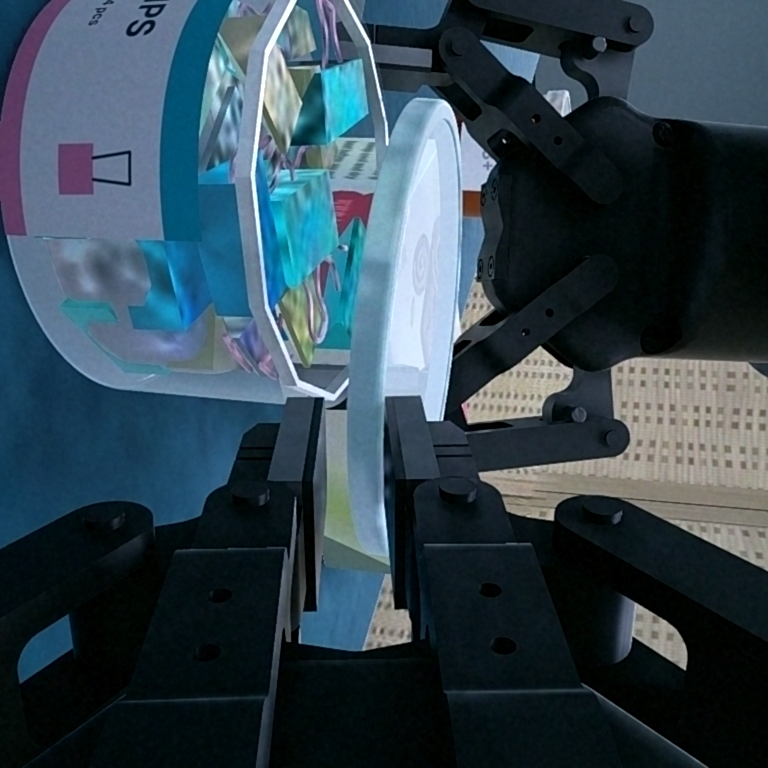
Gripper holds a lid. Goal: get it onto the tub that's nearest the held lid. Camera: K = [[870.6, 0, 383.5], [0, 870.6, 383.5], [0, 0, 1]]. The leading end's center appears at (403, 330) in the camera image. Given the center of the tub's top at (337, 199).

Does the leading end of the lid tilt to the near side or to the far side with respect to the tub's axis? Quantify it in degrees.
5 degrees to the near side
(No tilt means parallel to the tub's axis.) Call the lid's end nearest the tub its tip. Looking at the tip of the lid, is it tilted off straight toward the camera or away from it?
Toward
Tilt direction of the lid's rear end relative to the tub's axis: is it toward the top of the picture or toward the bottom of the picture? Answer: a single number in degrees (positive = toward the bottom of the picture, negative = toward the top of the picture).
+4
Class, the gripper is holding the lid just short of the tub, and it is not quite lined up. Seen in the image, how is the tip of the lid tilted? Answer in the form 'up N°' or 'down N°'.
up 4°
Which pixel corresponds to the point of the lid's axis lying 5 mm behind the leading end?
(424, 332)
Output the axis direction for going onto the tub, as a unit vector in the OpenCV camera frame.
[-0.96, -0.06, 0.28]
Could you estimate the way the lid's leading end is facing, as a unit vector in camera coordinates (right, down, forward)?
[-0.98, -0.11, 0.19]
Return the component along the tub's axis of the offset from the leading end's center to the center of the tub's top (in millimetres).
17.5
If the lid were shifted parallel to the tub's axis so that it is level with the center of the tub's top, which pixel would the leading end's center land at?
(331, 327)
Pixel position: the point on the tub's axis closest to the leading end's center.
(409, 199)
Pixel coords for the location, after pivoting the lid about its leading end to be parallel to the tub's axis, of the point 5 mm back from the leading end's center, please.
(424, 331)
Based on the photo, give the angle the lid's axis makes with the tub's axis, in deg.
6
